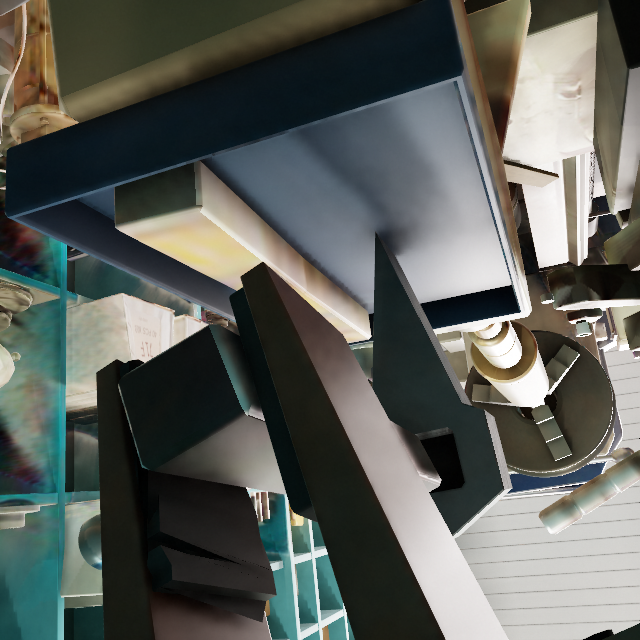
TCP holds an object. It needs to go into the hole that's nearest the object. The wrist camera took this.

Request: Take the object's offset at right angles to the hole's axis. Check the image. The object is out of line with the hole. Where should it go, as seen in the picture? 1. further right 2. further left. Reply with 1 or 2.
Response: 1

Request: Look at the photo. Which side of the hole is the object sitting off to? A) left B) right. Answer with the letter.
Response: A

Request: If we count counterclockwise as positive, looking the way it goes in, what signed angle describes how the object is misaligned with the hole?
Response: 18.0°

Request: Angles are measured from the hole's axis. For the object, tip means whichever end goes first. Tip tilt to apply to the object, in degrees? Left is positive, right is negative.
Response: +3.9°

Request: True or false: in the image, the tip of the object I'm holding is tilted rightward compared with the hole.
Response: True

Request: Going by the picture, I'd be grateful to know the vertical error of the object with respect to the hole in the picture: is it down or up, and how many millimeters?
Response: Down, 3 mm

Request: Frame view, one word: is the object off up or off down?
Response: down

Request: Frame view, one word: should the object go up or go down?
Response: up

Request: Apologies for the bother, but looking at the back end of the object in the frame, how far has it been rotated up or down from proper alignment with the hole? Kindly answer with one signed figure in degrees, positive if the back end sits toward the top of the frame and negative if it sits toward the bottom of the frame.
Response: +6.4°

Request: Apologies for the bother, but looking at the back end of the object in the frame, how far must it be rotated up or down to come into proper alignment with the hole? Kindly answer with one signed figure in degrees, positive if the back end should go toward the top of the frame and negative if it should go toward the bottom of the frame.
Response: -6.4°

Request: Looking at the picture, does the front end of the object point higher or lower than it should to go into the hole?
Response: lower
